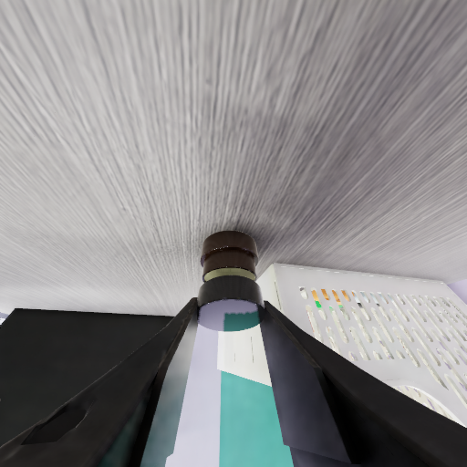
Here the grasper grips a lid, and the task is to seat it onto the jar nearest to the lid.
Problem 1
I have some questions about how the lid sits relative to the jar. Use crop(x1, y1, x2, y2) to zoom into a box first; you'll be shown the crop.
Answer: crop(180, 230, 290, 340)
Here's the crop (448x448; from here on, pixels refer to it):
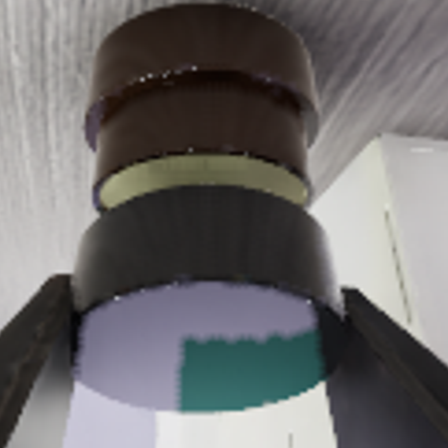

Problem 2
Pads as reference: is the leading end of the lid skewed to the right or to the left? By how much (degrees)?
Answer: 0°

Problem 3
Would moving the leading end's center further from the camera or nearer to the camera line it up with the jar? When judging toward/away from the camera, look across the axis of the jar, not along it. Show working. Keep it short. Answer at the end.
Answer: Leading end at (204, 263), jar at (203, 202)
Gap along the axis ≈ 8.8 mm
Pushed straight on, it lands at (204, 214)
Its miss has a component of 11.8 px further from the camera
Scale that way ≈ 2.18 px/mm
Offset = 11.8 / 2.18 = 5.4 mm
So: nearer

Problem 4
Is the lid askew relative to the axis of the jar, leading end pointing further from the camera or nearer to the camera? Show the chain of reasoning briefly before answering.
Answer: If it were straight, the lid would be seen about 72° from end-on
It's seen about 59° from end-on
Its tail end leans 72 - 59 = 13° nearer to the camera, so its leading end points further from the camera
So: further

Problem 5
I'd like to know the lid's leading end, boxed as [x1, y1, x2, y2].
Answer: [77, 182, 330, 324]

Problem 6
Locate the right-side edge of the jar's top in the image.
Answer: (314, 200)

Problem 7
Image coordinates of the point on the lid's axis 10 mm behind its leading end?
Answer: (205, 320)

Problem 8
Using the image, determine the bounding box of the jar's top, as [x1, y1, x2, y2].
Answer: [89, 150, 314, 242]

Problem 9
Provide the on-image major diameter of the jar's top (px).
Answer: 224 px

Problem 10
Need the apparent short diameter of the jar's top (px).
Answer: 92 px

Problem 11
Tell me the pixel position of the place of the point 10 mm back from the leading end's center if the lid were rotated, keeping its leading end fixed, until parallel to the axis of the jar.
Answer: (205, 325)
